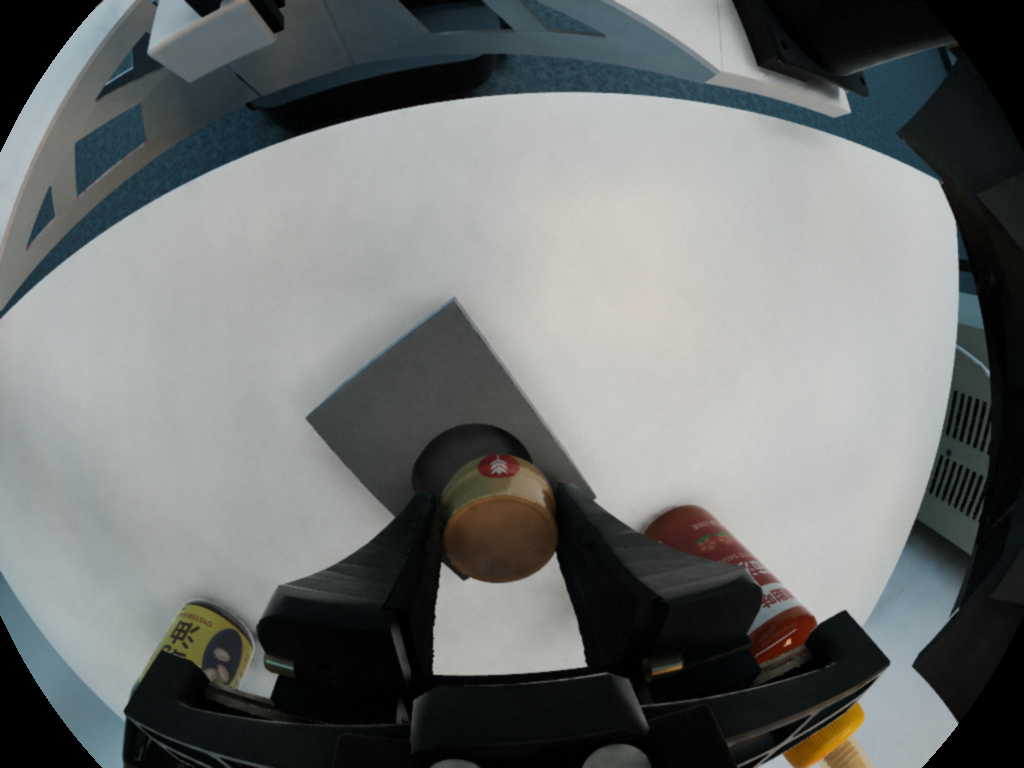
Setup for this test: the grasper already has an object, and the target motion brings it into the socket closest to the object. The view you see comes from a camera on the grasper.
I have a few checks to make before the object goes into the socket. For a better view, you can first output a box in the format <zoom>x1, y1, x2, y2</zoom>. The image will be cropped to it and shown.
<zoom>350, 300, 630, 580</zoom>
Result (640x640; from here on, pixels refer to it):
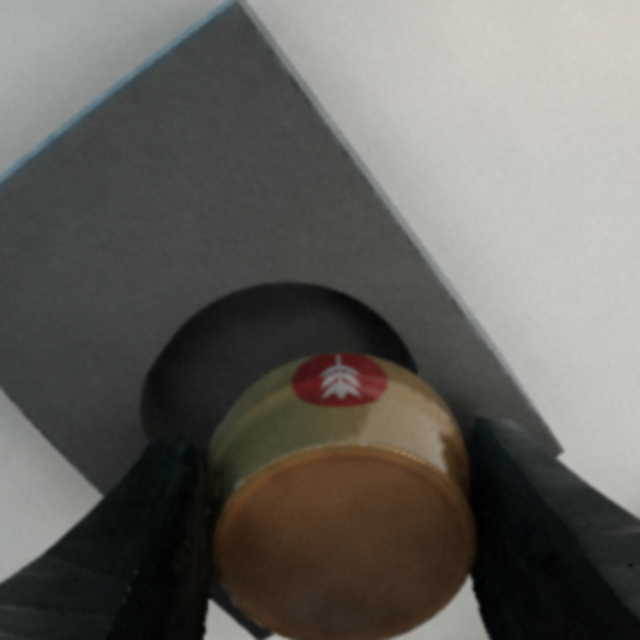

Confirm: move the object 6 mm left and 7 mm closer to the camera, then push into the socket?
No. Tilt the object's back end 3° right, pivoting on its leading end. Then make that move, and push it straight in.
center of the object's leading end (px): (336, 463)
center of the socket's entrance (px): (283, 416)
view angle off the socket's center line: 29°
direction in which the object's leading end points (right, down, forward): [-0.08, -0.25, 0.96]
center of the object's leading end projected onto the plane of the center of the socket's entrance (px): (334, 451)
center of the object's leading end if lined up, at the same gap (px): (285, 428)
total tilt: 3°
